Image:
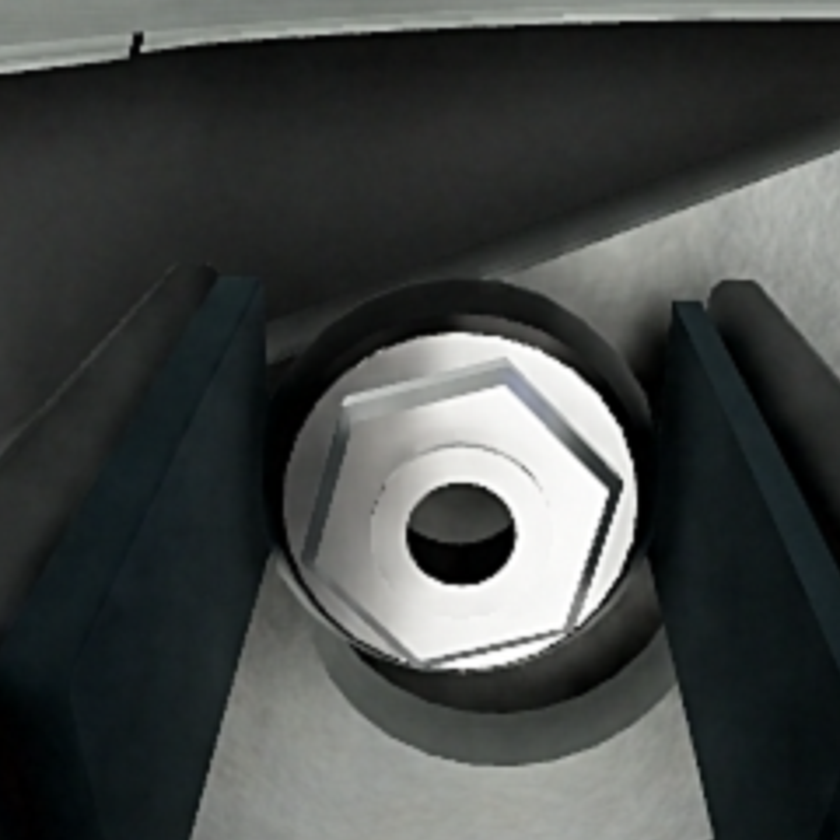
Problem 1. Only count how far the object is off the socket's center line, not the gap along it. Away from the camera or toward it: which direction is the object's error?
Toward the camera.

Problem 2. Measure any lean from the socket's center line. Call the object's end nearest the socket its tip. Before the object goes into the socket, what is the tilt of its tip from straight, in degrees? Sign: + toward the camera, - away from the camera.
-3.9°

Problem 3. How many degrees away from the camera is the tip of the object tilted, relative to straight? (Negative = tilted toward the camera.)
3.9°

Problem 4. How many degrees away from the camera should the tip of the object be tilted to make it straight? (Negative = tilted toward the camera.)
-3.9°

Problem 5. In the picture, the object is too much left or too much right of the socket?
Too much left

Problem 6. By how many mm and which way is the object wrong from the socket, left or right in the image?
2.7 mm left
